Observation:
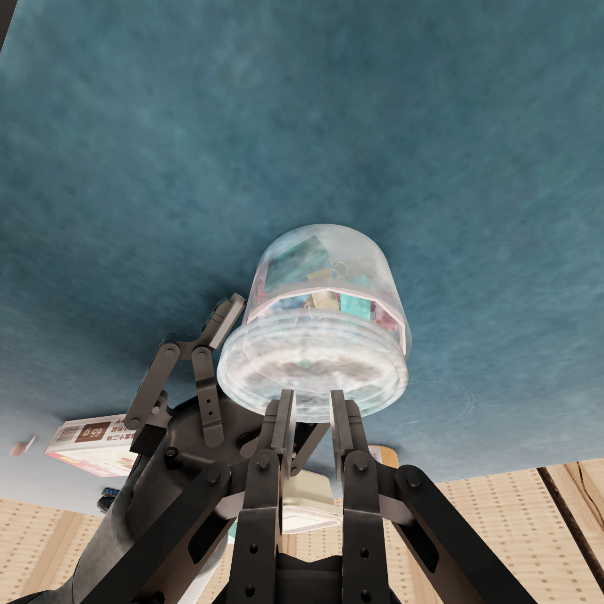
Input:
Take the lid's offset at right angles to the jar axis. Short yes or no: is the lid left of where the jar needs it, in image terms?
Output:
Yes
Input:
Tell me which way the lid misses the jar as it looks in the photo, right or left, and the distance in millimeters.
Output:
Left, 7.4 millimeters
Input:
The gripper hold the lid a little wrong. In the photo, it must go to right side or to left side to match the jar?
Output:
Right side
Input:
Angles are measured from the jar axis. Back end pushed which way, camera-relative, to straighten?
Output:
Toward the camera.
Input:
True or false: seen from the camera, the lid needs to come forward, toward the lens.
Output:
True
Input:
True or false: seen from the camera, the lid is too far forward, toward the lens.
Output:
False
